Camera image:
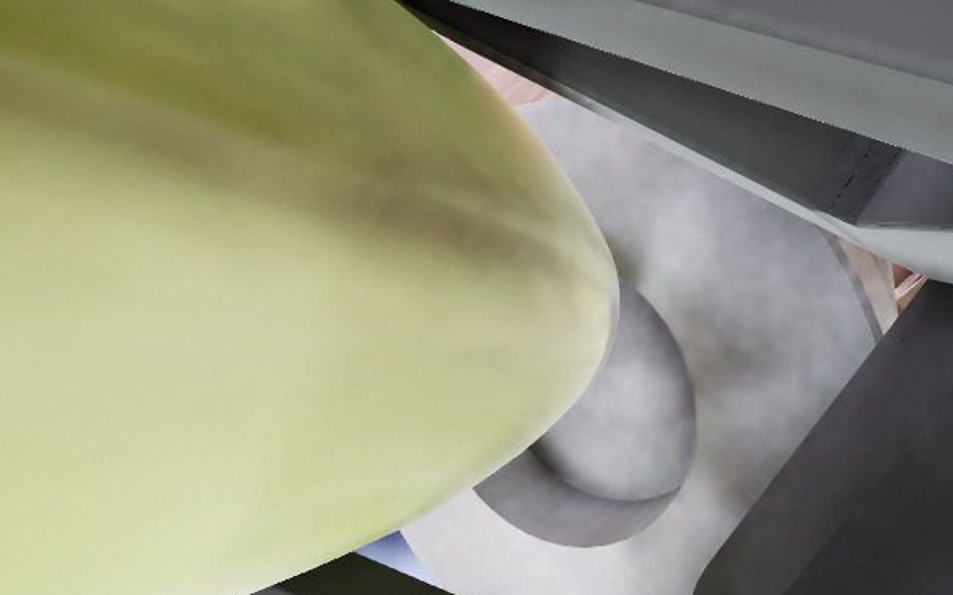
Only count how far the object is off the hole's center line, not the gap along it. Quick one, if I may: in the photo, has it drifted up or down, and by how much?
Up, 20 mm
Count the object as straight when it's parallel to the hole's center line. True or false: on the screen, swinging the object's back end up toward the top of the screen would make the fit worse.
True
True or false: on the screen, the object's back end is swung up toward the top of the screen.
True
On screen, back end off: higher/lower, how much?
Higher, 8.9°
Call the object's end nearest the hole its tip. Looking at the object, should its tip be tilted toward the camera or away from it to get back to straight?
toward
